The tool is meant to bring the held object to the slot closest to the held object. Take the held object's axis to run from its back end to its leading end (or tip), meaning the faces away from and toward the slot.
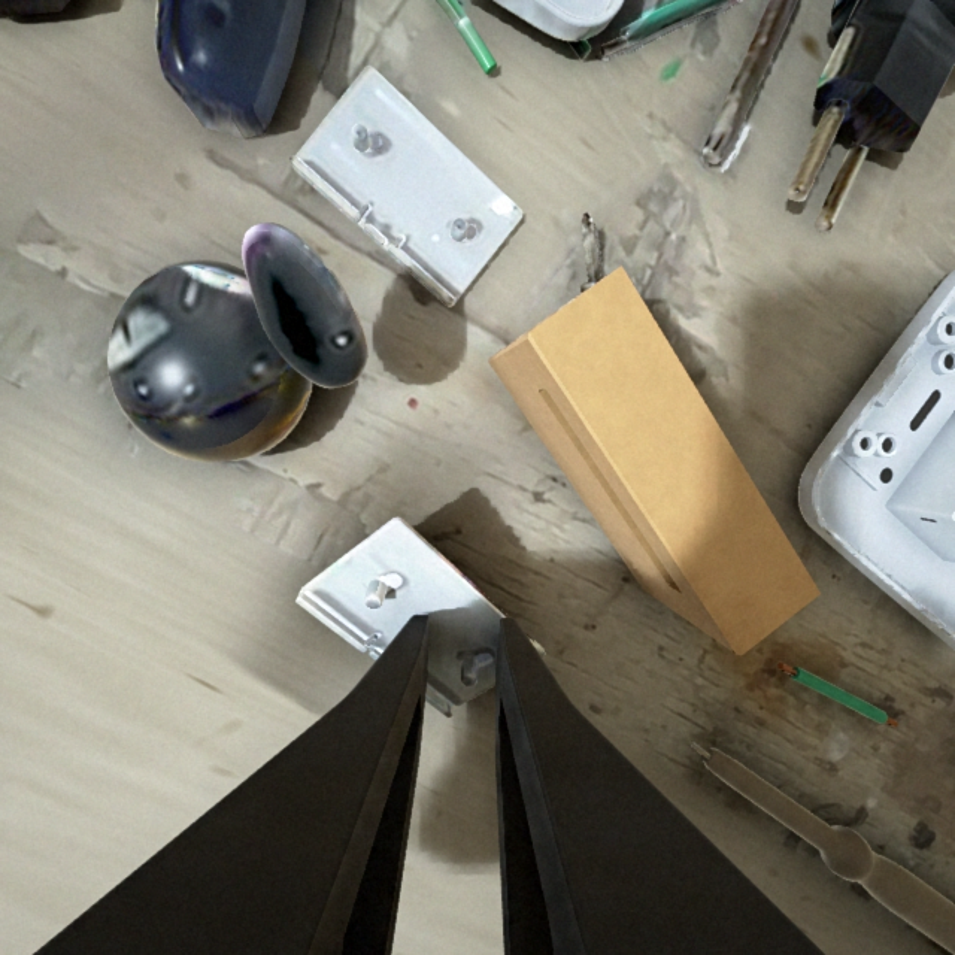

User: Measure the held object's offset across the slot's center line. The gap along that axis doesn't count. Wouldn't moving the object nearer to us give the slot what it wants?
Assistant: Yes

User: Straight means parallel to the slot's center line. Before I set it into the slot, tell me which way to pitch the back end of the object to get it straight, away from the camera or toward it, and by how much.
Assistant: Toward the camera by 21°
